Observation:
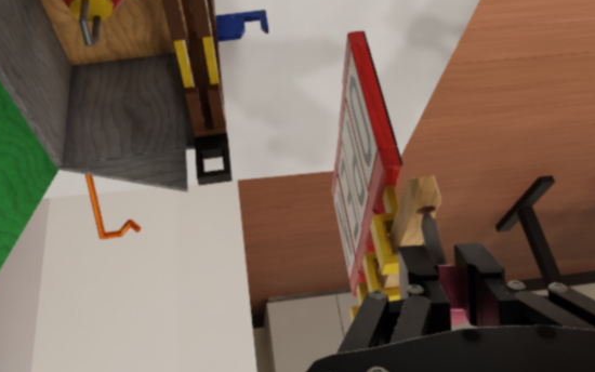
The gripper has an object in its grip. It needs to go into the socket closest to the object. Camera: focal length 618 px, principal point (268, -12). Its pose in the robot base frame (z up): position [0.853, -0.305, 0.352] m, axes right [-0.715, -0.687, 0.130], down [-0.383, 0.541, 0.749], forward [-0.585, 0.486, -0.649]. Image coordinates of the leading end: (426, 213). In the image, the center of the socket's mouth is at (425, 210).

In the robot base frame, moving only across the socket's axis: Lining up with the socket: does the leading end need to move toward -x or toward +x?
-x
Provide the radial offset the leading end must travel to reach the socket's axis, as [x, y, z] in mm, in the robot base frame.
[-2.8, 1.5, 0.0]
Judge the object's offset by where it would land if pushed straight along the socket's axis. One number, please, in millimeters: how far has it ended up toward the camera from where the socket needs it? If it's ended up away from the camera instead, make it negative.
+3.2 mm
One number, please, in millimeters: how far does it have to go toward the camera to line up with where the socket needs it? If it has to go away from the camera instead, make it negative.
-3.2 mm
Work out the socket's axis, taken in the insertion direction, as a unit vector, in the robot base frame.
[0.00, 0.00, -1.00]
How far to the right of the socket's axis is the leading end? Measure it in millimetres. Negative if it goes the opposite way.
-0.1
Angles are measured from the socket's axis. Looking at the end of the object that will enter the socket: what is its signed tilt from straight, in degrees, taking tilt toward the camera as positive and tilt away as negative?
-7.6°
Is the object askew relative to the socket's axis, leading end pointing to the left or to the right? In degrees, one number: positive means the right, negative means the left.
3.7
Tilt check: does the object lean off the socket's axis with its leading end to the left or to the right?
right
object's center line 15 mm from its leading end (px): (436, 259)
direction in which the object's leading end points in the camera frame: [-0.03, -0.68, 0.73]
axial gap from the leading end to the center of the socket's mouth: 2.2 mm
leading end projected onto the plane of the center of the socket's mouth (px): (424, 206)
